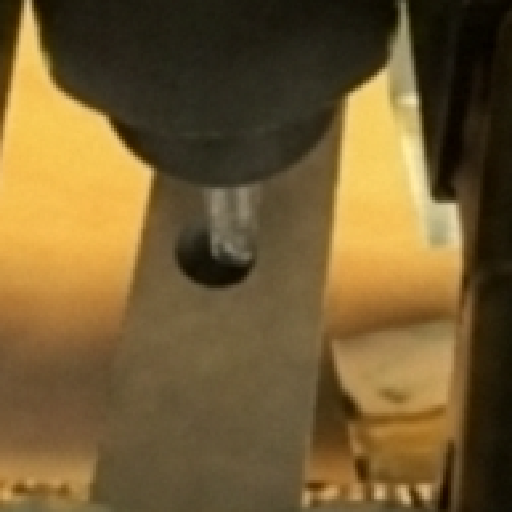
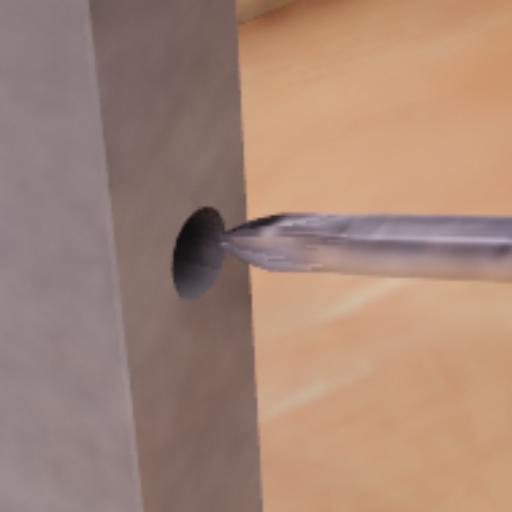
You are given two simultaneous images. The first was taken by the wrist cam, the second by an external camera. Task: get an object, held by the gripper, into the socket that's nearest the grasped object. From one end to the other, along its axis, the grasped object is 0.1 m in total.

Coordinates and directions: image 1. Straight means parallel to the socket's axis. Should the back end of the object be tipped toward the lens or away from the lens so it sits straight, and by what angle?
Away from the lens, 7°
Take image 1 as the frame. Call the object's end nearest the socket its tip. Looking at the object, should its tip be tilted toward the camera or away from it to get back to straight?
toward
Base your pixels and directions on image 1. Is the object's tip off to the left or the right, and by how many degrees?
The right, 4°
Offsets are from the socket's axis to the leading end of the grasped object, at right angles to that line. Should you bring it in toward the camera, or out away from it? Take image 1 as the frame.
Out away from it
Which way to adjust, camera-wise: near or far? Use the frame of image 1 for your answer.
Far.
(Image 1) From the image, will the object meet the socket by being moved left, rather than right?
Yes
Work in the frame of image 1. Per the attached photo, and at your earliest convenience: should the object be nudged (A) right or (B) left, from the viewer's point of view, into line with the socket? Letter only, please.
B
